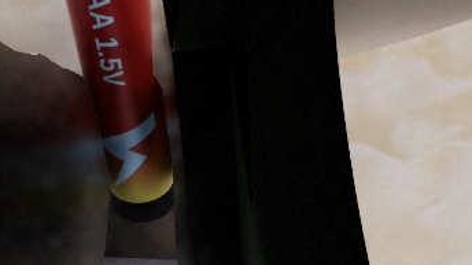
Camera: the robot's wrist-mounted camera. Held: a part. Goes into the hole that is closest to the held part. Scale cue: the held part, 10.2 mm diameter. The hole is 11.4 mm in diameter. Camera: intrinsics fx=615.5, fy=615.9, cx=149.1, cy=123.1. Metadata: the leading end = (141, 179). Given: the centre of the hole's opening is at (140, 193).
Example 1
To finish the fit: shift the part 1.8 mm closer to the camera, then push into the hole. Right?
Not yet. That move goes the wrong way. Tilt the part's rear end 8 degrees right, pivoting on its leading end. Shift the part 1.8 mm farther from the camera. Then guide it straight in.
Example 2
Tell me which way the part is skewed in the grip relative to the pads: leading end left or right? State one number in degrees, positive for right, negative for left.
0
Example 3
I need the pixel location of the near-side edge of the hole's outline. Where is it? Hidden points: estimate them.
(139, 222)
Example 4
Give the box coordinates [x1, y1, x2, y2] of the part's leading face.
[108, 155, 174, 205]
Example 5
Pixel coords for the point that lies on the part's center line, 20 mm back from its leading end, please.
(123, 78)
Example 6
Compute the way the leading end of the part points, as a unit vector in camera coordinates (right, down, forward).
[0.11, 0.72, 0.68]
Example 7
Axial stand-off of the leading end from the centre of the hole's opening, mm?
5.7 mm
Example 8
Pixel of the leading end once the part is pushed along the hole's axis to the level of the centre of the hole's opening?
(140, 202)
